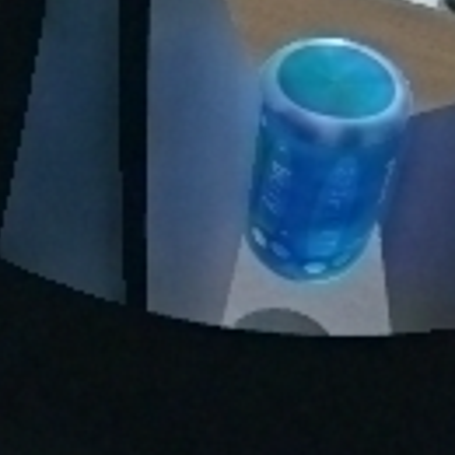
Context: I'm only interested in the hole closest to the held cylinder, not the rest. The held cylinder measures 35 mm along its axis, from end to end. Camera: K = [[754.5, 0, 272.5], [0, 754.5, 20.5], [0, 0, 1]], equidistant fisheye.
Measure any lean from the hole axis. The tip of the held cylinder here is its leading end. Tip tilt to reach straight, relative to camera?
7° toward the camera.
